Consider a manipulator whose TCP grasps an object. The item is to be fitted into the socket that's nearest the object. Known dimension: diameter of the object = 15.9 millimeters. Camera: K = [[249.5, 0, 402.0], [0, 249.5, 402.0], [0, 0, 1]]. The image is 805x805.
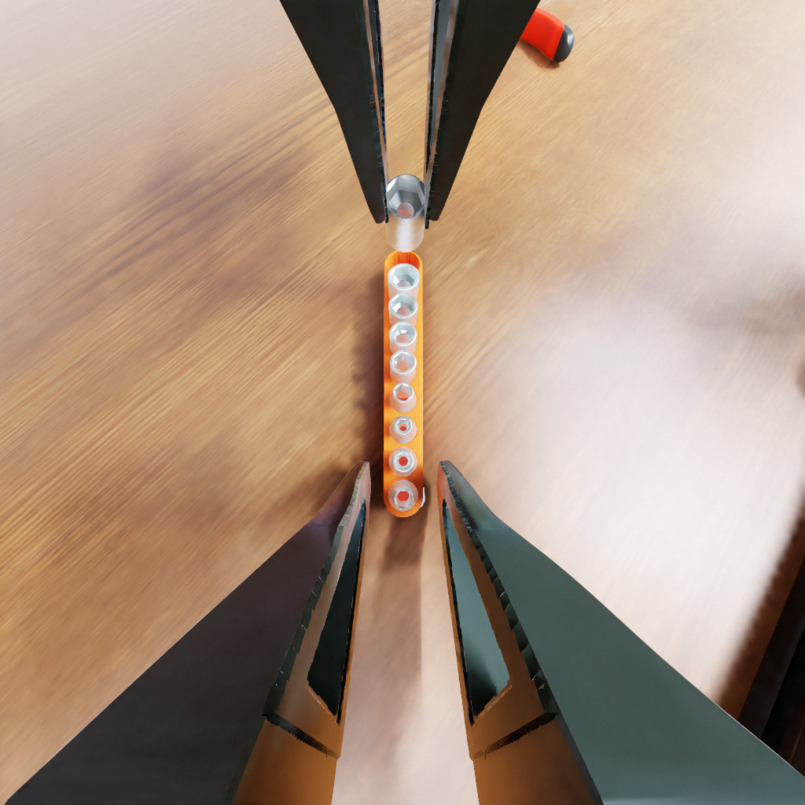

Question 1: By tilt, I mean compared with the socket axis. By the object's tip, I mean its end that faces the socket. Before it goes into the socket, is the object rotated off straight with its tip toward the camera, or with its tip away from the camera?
It's rotated with its tip away from the camera.
